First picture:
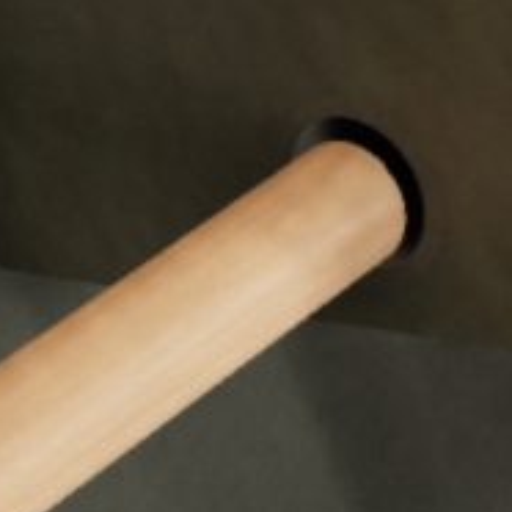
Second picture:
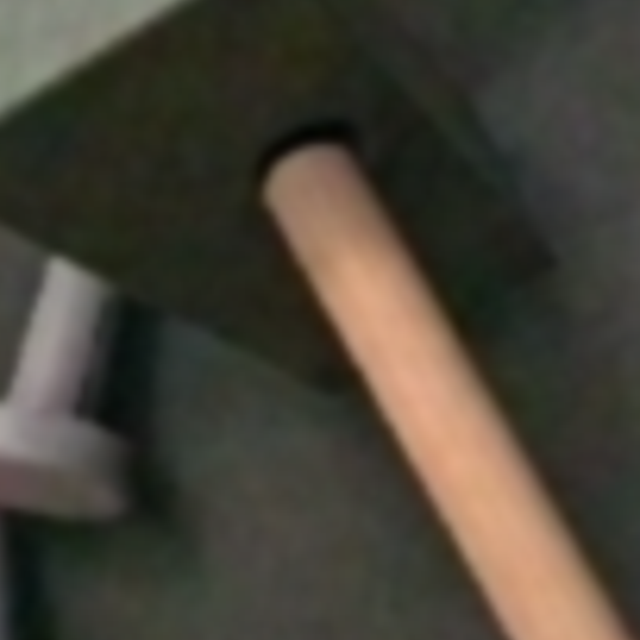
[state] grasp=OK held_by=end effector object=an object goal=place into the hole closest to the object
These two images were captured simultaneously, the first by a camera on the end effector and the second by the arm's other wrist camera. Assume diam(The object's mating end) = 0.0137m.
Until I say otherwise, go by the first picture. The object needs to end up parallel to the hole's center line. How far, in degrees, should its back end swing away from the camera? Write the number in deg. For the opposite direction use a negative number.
-3

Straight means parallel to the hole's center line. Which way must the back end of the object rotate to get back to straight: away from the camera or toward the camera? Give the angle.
Toward the camera, 3°

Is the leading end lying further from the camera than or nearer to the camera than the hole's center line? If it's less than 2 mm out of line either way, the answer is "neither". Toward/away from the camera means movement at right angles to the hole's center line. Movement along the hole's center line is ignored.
Nearer

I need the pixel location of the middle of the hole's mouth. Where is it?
[356, 193]

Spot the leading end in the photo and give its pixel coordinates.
[360, 194]

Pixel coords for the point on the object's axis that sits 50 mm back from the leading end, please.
[20, 439]

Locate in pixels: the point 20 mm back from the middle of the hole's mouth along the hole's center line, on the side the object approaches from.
[237, 279]

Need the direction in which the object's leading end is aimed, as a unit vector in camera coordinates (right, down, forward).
[0.71, -0.53, 0.47]

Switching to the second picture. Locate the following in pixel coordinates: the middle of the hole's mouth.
[316, 163]

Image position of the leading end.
[307, 171]

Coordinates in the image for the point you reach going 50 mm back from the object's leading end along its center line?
[476, 467]

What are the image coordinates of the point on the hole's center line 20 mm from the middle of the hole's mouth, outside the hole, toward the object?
[373, 276]

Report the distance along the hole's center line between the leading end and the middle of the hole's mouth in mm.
2 mm

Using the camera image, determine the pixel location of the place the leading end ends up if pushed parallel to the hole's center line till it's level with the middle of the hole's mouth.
[301, 160]

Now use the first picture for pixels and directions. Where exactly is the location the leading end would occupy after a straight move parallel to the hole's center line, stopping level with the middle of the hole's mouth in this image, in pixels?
[372, 186]

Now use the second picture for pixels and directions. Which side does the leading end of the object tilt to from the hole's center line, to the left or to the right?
Left
